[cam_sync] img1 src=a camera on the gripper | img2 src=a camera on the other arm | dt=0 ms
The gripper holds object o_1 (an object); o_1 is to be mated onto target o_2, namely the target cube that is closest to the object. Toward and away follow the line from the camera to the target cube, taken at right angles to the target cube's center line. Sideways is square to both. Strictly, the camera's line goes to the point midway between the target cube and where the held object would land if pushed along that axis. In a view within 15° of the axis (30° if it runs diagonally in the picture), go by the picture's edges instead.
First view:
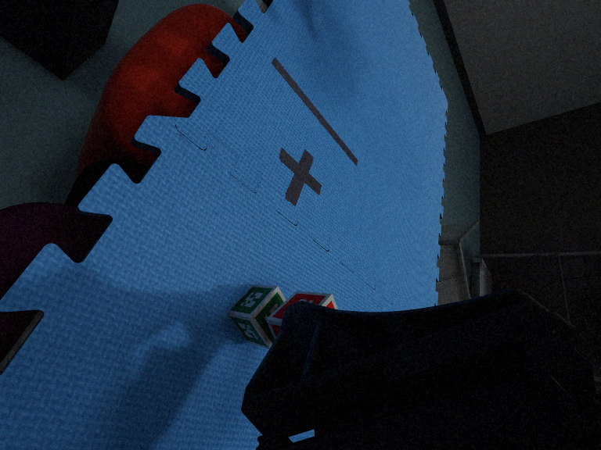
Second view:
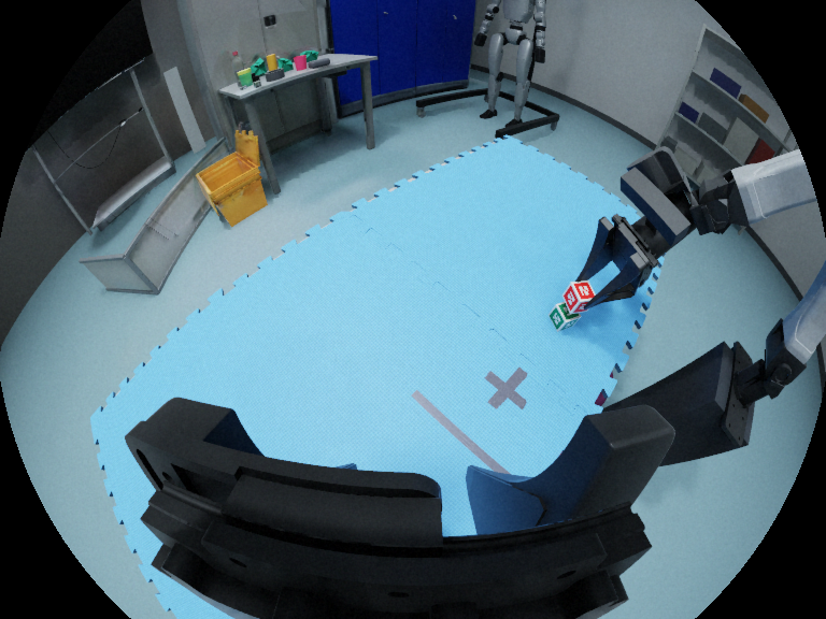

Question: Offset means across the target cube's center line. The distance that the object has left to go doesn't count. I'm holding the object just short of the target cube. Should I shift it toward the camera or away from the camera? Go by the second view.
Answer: I should shift it toward the camera.

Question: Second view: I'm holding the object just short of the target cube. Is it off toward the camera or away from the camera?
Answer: It's off away from the camera.

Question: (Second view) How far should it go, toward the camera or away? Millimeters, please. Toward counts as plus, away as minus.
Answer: +2 mm

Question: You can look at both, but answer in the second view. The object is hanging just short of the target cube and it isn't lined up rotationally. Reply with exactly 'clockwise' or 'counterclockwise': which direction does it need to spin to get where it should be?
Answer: counterclockwise

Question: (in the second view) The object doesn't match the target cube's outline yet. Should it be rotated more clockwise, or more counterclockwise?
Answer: It should be rotated more counterclockwise.

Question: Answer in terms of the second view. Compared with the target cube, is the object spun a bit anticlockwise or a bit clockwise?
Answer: clockwise
